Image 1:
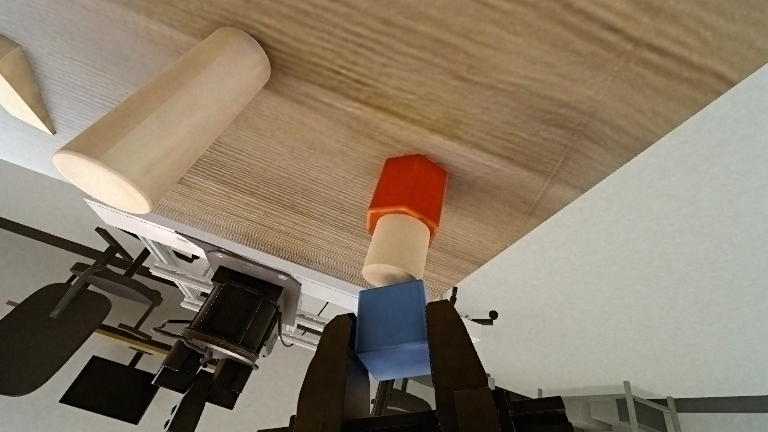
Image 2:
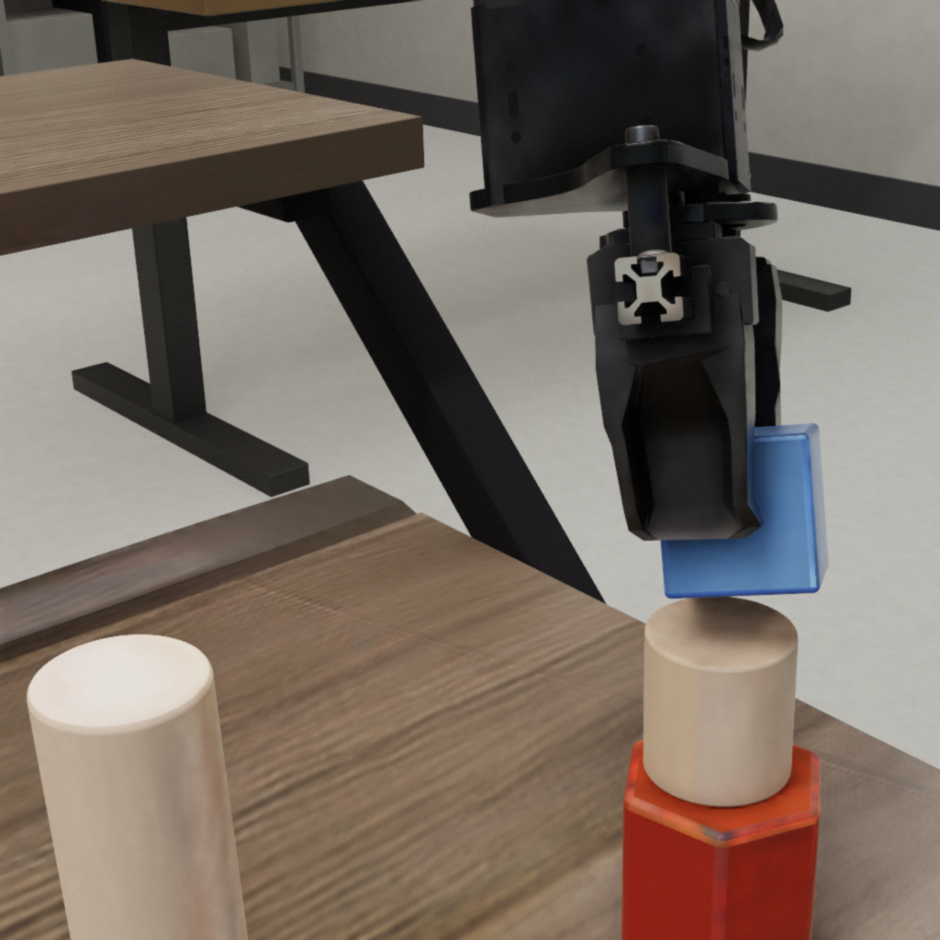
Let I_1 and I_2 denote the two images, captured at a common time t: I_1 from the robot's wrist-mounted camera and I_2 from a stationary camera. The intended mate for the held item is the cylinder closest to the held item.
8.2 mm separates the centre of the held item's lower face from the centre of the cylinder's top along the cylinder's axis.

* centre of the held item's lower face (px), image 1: [398, 301]
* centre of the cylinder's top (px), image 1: [390, 280]
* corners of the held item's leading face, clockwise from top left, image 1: [357, 290], [422, 277], [435, 312], [377, 322]
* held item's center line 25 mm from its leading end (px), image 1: [400, 354]
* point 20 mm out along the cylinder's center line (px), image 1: [380, 321]
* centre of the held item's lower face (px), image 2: [749, 583]
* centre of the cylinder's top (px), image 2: [720, 630]
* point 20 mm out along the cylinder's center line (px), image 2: [724, 535]
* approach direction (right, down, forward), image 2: [0.03, 0.92, 0.39]
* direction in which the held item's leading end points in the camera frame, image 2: [0.09, 0.99, 0.07]
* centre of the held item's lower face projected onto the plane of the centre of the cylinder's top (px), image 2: [747, 621]
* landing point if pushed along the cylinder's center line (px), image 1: [401, 285]
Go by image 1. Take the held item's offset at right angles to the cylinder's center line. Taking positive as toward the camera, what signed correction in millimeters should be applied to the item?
+2.6 mm
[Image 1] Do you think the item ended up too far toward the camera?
No
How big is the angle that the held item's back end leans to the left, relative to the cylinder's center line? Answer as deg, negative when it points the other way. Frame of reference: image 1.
-12.9
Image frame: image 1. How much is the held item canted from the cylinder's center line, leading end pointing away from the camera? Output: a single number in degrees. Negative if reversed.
14.7
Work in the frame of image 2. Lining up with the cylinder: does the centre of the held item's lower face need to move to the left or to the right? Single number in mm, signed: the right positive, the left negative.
-5.0
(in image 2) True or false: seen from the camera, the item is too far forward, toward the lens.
False
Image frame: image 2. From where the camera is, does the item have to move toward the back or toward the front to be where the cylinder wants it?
front
